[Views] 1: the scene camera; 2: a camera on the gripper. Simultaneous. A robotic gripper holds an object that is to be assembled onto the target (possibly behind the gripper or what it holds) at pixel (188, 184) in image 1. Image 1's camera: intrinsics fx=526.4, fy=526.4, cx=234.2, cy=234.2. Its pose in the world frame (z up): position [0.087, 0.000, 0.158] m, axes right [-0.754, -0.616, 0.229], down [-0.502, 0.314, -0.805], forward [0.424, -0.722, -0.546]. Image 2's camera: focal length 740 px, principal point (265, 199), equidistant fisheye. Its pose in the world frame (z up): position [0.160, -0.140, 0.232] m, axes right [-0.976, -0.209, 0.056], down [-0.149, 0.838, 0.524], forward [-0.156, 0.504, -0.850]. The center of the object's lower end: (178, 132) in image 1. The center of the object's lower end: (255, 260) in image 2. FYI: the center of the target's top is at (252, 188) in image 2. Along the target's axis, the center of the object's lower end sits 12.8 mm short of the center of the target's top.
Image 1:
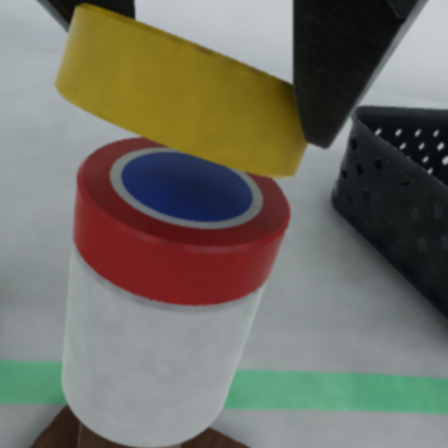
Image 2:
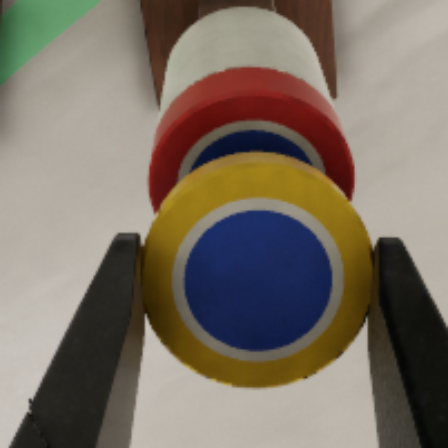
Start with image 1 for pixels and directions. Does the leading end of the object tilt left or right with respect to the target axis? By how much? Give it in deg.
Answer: 8 degrees left
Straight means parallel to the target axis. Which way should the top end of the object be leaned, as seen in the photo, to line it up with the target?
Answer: Left
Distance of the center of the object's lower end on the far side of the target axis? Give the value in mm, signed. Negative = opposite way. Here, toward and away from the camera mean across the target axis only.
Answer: -6.9
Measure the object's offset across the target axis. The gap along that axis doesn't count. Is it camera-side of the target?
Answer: Yes.
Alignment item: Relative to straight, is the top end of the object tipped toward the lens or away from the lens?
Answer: The top end is tipped 18° away from the lens.
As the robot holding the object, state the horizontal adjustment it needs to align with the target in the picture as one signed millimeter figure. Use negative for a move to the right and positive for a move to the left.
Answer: -3.4 mm
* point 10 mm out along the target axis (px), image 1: (198, 135)
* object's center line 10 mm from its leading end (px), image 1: (199, 72)
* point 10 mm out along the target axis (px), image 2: (254, 216)
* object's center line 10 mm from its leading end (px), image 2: (257, 277)
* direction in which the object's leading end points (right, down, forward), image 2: [-0.04, -0.21, 0.98]
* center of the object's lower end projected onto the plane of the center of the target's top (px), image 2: (252, 221)
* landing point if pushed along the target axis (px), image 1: (166, 198)
